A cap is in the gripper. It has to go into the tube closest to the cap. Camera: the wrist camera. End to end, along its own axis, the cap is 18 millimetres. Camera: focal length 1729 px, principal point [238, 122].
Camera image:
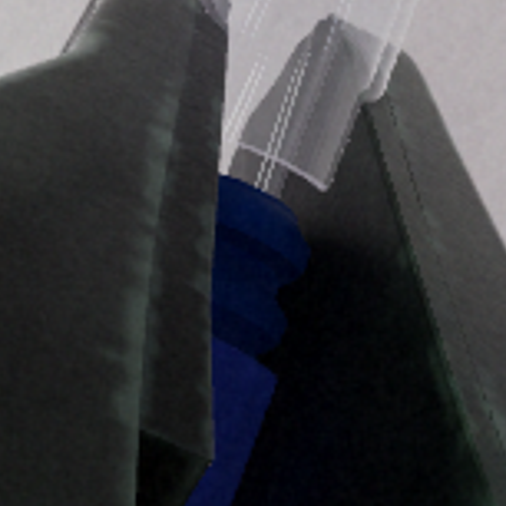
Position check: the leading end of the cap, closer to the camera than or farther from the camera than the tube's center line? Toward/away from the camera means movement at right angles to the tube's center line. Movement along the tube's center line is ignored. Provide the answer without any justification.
Closer
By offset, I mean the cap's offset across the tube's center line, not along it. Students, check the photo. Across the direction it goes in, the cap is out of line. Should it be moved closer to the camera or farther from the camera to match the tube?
Farther
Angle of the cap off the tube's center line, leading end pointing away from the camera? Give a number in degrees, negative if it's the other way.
6
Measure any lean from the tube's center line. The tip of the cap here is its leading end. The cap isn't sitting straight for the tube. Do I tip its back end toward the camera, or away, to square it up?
Away
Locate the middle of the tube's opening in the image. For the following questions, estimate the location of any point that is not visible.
[240, 170]
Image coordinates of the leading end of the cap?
[233, 201]
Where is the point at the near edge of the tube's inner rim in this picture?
[248, 148]
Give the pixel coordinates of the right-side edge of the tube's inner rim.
[326, 204]
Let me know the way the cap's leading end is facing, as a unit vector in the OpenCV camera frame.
[0.34, -0.87, 0.35]
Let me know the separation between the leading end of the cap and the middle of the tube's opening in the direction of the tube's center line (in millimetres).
2
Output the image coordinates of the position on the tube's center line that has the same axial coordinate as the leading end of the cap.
[226, 206]
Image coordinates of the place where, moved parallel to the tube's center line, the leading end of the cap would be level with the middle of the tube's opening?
[247, 165]
